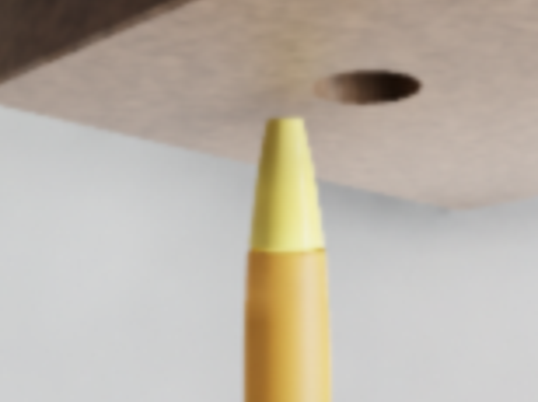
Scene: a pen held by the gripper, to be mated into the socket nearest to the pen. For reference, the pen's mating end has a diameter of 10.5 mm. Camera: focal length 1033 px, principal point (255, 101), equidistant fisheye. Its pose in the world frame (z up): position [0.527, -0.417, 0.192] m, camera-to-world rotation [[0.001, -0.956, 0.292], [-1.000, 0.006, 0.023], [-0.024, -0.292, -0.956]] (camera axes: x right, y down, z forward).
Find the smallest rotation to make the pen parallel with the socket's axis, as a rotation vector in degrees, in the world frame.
[0, 14, 0]
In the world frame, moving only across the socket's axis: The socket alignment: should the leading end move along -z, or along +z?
+z
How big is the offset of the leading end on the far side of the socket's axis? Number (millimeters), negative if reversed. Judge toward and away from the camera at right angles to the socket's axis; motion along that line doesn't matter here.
4
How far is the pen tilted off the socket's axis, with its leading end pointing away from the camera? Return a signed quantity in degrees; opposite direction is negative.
-14
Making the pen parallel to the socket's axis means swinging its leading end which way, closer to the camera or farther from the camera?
Farther
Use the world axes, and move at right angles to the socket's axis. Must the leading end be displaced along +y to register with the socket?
No
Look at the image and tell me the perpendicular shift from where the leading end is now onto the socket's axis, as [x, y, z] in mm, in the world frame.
[0.0, -9.5, 4.3]
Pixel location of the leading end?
(284, 118)
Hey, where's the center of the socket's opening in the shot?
(366, 88)
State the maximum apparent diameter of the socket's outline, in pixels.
111 px
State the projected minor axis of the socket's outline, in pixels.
34 px
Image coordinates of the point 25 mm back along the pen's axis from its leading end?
(286, 326)
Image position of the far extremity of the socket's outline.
(364, 104)
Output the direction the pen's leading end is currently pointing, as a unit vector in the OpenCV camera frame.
[-0.01, -1.00, 0.05]
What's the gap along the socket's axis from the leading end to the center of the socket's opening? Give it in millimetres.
2 mm
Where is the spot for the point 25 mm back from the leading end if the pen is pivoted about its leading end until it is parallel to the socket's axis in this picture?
(285, 329)
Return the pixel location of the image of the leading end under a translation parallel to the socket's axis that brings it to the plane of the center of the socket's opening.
(284, 99)
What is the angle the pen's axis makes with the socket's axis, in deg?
14°
